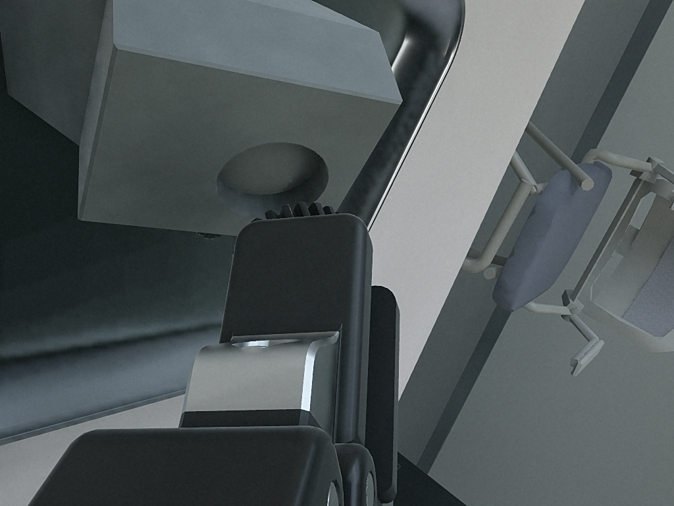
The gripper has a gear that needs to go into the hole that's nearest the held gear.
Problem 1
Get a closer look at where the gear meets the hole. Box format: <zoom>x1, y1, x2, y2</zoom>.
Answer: <zoom>150, 0, 500, 350</zoom>
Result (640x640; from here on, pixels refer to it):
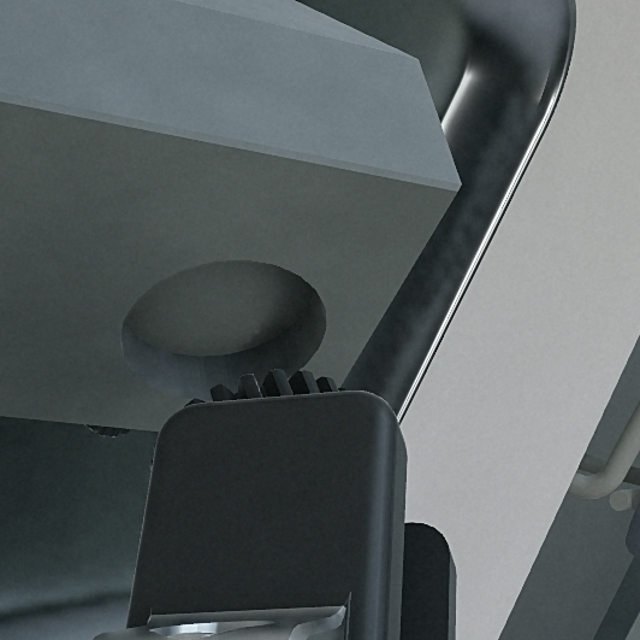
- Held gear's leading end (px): (255, 441)
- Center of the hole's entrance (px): (224, 334)
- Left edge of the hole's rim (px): (121, 352)
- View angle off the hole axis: 49°
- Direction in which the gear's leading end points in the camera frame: [-0.31, -0.75, 0.58]
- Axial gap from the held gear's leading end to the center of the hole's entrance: 21.1 mm
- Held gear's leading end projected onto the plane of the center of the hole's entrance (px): (226, 290)
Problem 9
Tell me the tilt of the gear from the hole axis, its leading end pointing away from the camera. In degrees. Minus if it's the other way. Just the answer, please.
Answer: 2
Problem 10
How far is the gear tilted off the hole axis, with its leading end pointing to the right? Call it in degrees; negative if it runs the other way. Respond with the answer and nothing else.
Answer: -7
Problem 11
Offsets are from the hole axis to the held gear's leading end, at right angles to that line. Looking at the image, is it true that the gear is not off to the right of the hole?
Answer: No
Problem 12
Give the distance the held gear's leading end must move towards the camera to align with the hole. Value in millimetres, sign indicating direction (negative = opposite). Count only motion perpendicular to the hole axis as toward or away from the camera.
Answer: -7.2
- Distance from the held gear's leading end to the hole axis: 7.3 mm
